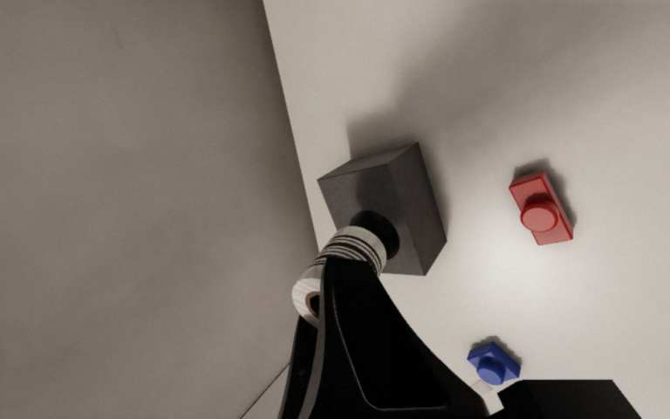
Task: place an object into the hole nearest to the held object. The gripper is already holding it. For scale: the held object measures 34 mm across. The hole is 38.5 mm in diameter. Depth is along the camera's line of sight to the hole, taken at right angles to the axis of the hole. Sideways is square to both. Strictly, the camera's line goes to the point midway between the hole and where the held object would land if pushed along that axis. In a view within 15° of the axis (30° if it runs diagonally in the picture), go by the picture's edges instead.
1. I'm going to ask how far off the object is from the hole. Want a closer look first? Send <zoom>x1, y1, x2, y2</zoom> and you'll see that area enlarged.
<zoom>310, 140, 460, 290</zoom>
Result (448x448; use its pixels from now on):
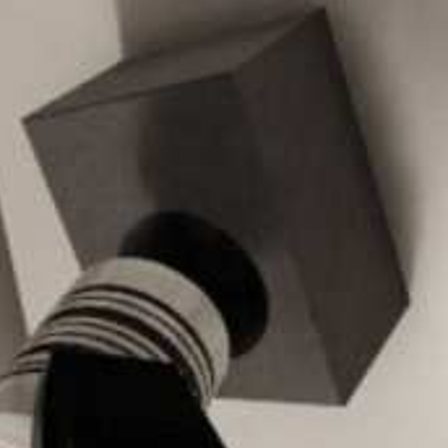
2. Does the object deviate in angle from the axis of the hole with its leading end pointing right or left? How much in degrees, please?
Left, 8.6 deg
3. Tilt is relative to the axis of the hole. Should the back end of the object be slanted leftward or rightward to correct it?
It should be slanted leftward.
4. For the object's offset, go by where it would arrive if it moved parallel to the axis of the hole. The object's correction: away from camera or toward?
Away from the camera.
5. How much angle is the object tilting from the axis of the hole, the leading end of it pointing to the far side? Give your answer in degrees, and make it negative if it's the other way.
7.9
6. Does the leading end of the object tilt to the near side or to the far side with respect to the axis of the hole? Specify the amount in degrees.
Far side, 7.9 deg
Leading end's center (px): [144, 332]
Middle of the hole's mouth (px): [189, 288]
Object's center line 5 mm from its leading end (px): [135, 347]
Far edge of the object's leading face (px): [101, 378]
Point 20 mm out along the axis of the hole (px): [142, 335]
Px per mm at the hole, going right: 4.5
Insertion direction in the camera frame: [0.58, -0.43, 0.69]
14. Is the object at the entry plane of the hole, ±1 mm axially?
No
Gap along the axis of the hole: 27.7 mm
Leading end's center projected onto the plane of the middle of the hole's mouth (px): [212, 265]
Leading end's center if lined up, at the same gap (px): [122, 355]
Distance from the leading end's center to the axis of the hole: 9.8 mm
